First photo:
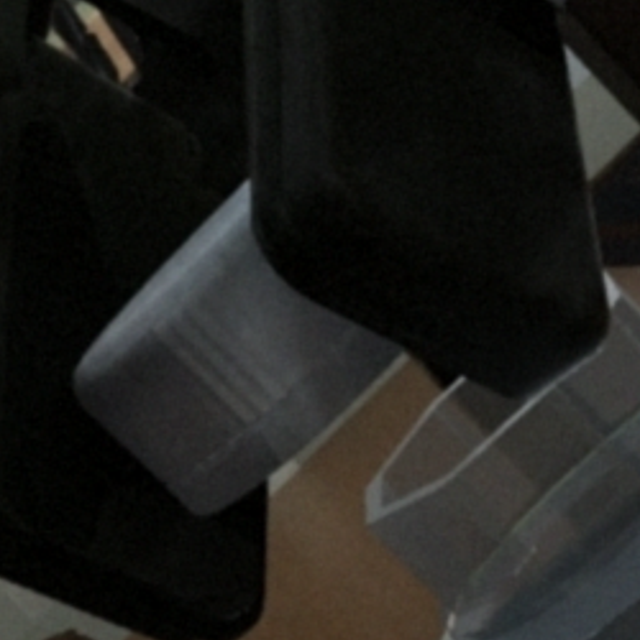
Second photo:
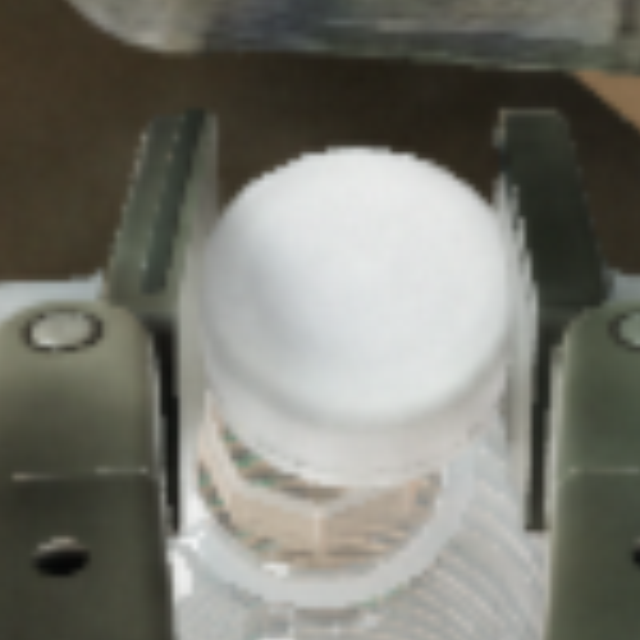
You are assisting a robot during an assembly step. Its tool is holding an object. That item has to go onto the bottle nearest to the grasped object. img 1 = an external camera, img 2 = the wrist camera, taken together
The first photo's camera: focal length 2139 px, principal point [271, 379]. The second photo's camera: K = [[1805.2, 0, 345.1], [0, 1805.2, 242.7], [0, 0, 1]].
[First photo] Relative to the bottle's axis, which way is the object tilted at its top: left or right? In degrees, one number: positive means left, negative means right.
+1.2
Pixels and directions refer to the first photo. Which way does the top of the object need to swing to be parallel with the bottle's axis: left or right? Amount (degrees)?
right, 1.2°
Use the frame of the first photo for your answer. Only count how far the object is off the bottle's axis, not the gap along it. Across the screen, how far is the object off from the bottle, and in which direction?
4.7 mm to the left
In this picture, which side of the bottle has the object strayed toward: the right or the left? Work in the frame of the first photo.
It has strayed toward the left.
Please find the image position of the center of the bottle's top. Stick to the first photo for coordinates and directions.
[487, 395]
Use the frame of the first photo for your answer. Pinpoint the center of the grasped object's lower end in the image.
[350, 357]
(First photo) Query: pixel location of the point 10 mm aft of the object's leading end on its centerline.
[240, 249]
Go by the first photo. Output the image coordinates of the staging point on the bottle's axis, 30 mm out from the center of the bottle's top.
[163, 58]
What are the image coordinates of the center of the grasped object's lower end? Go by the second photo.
[358, 345]
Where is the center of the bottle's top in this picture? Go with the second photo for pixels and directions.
[314, 405]
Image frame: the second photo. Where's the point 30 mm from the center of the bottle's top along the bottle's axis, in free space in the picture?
[304, 239]
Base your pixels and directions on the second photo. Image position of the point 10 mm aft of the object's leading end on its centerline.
[359, 290]
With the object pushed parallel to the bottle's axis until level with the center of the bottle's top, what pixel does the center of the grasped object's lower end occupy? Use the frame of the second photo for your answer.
[358, 384]
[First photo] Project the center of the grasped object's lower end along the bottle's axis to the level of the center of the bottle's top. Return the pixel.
[434, 443]
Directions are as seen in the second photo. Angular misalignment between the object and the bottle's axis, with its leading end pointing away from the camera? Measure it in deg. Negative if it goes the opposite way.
-0.5
